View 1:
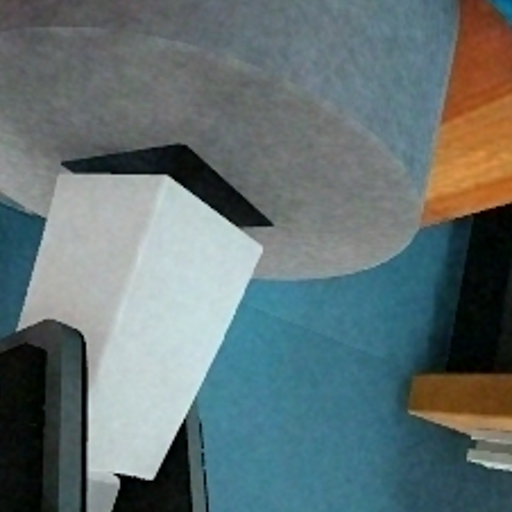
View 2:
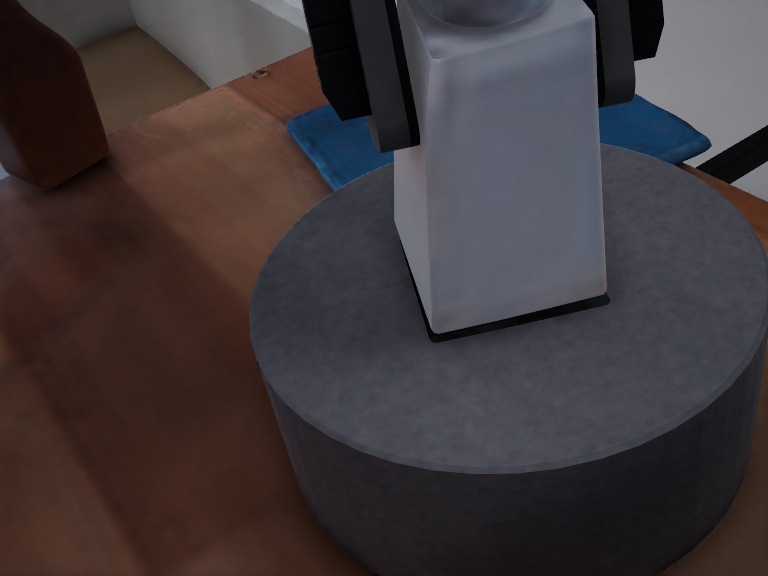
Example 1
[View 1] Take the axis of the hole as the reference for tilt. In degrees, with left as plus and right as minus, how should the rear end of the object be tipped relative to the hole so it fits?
-4°
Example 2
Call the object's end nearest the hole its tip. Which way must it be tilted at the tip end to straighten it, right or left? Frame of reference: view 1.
left
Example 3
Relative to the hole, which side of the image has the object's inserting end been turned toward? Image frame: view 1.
Right
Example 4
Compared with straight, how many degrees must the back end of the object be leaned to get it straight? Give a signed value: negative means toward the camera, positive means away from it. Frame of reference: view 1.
-6°
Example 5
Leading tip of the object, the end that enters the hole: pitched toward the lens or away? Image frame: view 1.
Toward the lens
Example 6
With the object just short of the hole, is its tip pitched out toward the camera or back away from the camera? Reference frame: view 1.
Out toward the camera
